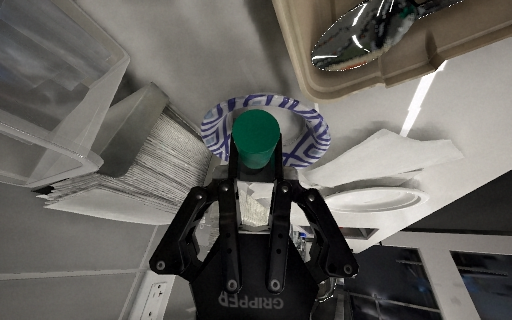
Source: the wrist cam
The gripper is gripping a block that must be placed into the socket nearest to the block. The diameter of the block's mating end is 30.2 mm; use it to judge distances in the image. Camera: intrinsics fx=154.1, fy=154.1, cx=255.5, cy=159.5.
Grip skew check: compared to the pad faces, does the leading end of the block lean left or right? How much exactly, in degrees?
Left, 1°
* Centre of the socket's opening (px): (251, 160)
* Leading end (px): (255, 154)
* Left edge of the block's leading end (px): (240, 154)
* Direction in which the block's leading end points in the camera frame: [-0.02, 0.21, 0.98]

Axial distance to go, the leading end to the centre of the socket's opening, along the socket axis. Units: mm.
Unclear from nearly end-on: about 17 to 36 mm. A side view would settle it.
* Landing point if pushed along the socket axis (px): (254, 159)
